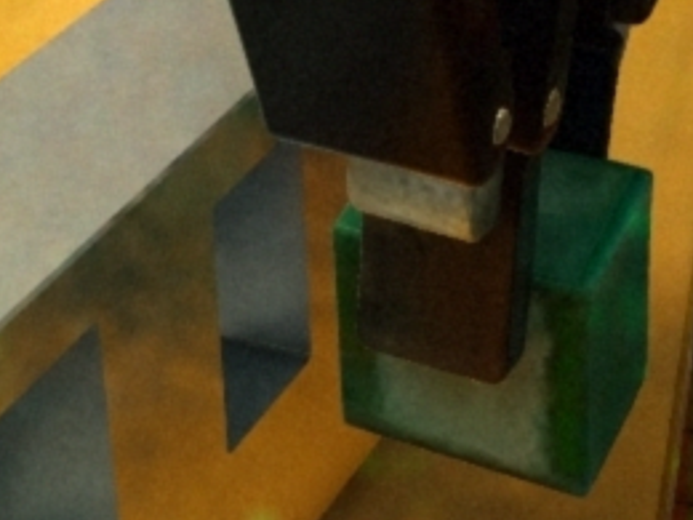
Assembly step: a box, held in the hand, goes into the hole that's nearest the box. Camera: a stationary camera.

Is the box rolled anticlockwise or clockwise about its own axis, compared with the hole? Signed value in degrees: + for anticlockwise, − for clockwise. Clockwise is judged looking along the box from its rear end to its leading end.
12
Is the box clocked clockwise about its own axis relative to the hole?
No
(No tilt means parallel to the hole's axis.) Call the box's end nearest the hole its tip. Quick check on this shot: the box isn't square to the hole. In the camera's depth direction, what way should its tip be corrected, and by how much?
Away from the camera, 3°
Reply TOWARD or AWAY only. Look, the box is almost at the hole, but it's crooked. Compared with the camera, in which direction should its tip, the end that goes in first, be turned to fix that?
AWAY
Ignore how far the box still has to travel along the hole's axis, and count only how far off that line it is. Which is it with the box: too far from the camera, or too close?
Too far from the camera, 9.5 mm.
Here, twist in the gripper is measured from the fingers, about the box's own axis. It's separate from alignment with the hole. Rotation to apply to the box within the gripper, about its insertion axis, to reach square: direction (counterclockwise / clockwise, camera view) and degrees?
clockwise, 12°
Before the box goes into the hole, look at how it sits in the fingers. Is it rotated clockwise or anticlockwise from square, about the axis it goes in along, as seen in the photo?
It's rotated anticlockwise from square.
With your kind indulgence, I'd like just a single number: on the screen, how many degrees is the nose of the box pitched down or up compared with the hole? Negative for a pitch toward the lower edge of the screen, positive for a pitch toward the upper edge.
+3°
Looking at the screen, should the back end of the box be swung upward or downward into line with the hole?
upward
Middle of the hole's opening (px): (264, 288)
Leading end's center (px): (369, 269)
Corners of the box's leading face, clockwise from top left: (400, 108), (409, 306), (338, 426), (322, 227)
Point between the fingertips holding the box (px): (484, 302)
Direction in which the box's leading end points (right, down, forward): [-0.86, -0.23, 0.45]
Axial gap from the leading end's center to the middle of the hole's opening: 11.8 mm
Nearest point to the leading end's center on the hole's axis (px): (337, 304)
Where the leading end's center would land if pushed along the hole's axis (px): (297, 254)
